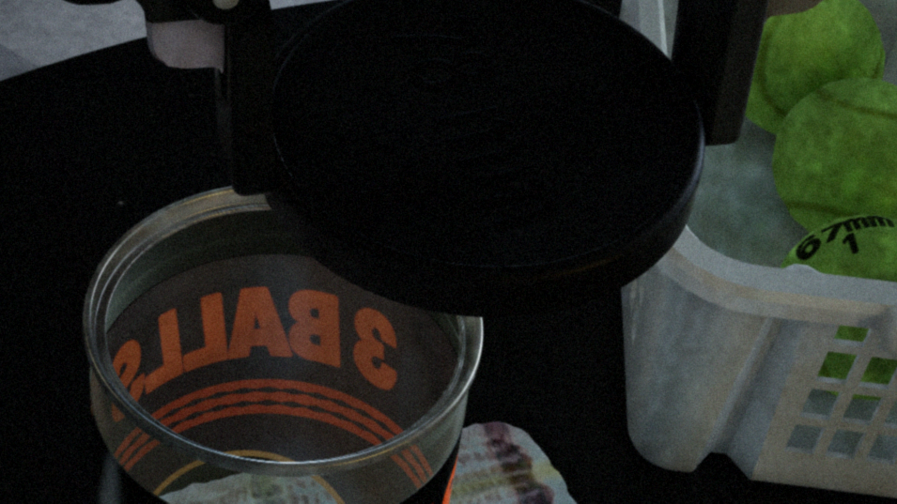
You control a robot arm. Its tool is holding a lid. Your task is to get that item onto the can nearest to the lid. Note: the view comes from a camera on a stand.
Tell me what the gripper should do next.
Swing the lid's top 3° right and 4° away from the camera, pivoting on its lower end. Move the lid 31.2 mm left and 9.7 mm towards the camera. Then slide it straight on.
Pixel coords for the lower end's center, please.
[477, 151]
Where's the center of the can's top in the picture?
[285, 312]
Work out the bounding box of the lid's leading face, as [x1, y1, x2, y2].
[255, 12, 696, 318]
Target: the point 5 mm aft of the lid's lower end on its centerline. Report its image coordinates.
[479, 131]
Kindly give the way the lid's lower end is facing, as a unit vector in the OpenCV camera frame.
[-0.06, 0.69, 0.72]
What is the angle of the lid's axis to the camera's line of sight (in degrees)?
47°
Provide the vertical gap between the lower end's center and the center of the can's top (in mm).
36.7 mm
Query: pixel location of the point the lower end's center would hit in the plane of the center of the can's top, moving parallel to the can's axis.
[452, 296]
